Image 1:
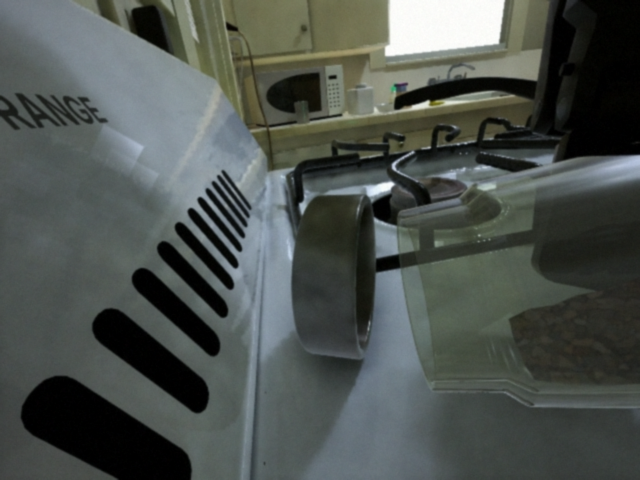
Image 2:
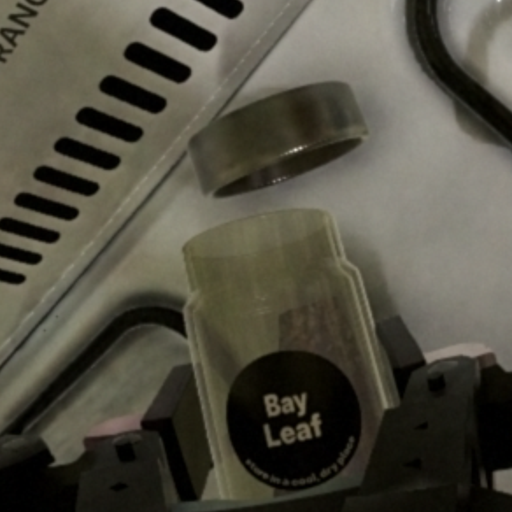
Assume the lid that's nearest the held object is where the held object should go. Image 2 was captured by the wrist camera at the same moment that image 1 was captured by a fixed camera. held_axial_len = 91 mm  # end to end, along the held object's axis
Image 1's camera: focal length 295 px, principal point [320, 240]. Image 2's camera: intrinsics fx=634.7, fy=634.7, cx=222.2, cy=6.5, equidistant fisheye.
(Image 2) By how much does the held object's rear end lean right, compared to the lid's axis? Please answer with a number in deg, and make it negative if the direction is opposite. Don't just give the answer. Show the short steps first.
Leading end at [257, 235]
50 mm back along its center line: [305, 434]
If it were straight, that would be at [326, 421]
The difference has a component of 21.9 px left
At about 4.34 px/mm, that's 21.9 / 4.34 = 5.0 mm
Its rear end leans asin(5.0 / 50) = 6° that way, so its leading end points right
=> -6

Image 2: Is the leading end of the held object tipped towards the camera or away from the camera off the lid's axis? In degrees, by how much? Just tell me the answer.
12° away

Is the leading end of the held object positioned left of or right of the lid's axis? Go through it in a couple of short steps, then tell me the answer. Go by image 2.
Leading end at [257, 235], lid at [288, 169]
Gap along the axis ≈ 12.5 mm
Pushed straight in, it lands at [240, 188]
Its miss has a component of 51.3 px left
Scale that way ≈ 4.1 px/mm
Offset = 51.3 / 4.1 = 12.5 mm
=> left

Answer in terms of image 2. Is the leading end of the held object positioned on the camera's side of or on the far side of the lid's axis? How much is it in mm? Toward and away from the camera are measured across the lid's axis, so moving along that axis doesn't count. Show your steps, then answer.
Image 2: leading end at [257, 235], lid at [288, 169]
Image 1: leading end at [417, 295], lid at [367, 274]
Let g be the gap along the axis, d the offset away from image 2's camera, and s the offset to the right in image 2
s ≈ -12.5 mm
In image 2 it looks 12.6 mm out along the axis: 0.99 g + 0.12 d + 0.01 s = 12.6
In image 1 it looks 4.0 mm across the axis (down is positive): 0.99 d - 0.13 s = 4.0
Solving: g = 12.6 mm, d = 2.4 mm
=> 2.4 mm to the far side
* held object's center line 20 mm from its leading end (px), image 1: [522, 282]
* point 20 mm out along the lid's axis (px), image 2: [317, 246]
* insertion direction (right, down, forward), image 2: [-0.33, -0.86, 0.39]
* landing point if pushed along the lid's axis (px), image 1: [360, 291]

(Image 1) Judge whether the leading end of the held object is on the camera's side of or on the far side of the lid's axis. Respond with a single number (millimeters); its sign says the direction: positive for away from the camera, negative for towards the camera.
-12.0

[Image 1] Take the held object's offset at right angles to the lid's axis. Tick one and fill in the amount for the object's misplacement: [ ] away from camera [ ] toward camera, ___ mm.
Toward camera, 12.0 mm
